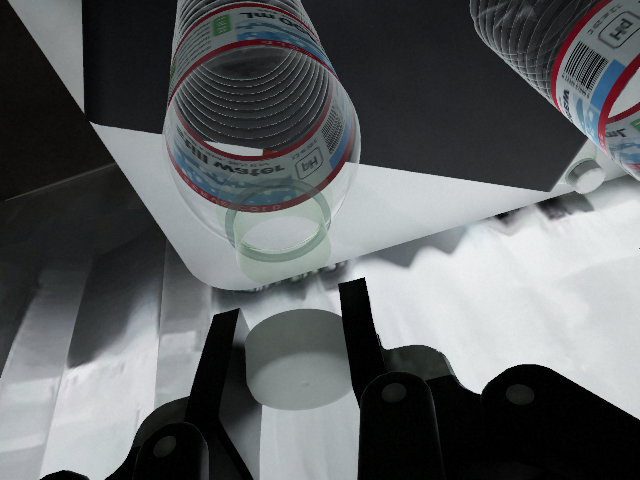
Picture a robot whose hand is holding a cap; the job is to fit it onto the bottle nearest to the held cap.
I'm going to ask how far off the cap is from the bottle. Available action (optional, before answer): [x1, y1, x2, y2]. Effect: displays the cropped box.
[120, 100, 440, 420]
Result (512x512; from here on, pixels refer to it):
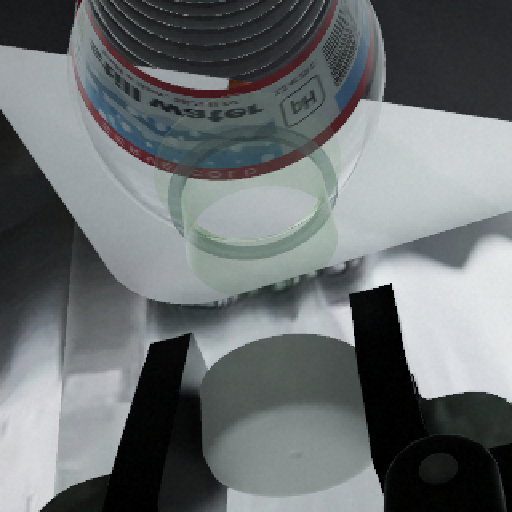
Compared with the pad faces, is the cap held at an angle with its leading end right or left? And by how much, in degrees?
0°
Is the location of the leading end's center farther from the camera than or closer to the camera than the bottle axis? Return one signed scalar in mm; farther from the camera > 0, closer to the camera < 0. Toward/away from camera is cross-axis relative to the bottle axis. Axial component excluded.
17
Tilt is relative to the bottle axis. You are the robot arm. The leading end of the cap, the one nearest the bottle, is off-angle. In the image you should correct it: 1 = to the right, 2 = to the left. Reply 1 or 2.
2
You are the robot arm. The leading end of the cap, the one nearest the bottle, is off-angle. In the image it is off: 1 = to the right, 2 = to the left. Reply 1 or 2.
1
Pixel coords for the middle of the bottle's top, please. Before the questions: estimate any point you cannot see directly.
[254, 200]
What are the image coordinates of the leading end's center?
[288, 390]
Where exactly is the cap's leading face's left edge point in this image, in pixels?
[200, 403]
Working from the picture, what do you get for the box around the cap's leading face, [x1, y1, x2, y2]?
[198, 333, 375, 439]
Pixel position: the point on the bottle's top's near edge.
[242, 131]
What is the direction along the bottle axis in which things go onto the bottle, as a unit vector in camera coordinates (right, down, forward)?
[-0.18, -0.67, 0.72]
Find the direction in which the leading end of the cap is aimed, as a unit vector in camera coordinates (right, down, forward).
[-0.13, -0.68, 0.73]
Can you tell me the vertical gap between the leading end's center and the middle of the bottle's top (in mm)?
27
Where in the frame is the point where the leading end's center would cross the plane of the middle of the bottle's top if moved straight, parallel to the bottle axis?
[266, 268]
